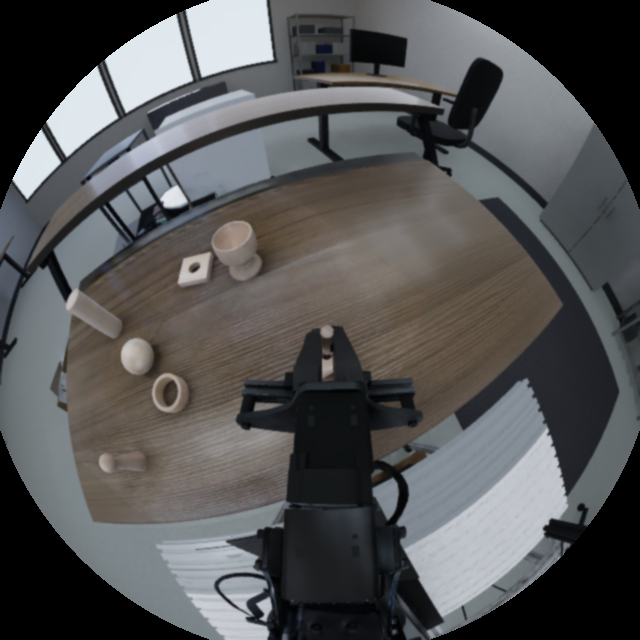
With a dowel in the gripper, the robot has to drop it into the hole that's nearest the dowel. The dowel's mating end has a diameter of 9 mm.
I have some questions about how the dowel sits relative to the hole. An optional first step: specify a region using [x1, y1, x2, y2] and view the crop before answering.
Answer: [270, 290, 370, 390]
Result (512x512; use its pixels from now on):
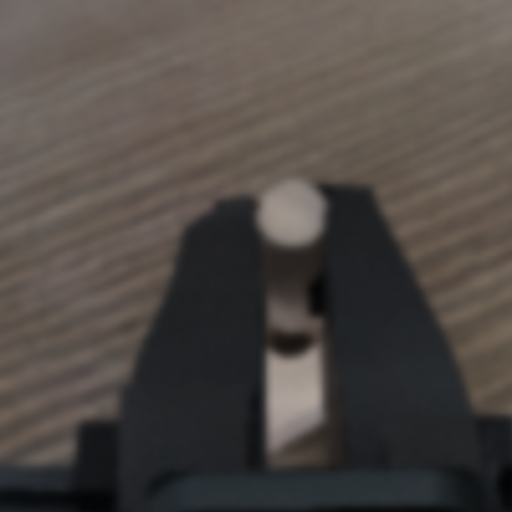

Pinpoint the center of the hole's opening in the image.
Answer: [290, 329]

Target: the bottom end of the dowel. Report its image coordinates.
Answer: [292, 306]

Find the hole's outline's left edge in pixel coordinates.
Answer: [262, 330]

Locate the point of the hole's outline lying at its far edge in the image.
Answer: [290, 302]

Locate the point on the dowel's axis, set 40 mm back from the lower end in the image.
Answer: [290, 232]

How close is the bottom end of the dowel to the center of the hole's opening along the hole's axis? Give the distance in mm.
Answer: Unclear at this size: about 3 to 25 mm. A closer look would settle it.

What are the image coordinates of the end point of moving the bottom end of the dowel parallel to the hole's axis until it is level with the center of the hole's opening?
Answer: [293, 331]

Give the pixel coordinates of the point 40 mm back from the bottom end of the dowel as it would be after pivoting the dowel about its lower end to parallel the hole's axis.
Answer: [291, 215]

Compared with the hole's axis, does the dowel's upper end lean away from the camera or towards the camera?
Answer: towards

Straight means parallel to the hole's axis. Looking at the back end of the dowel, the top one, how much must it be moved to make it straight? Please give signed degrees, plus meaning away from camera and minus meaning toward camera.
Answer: +3°
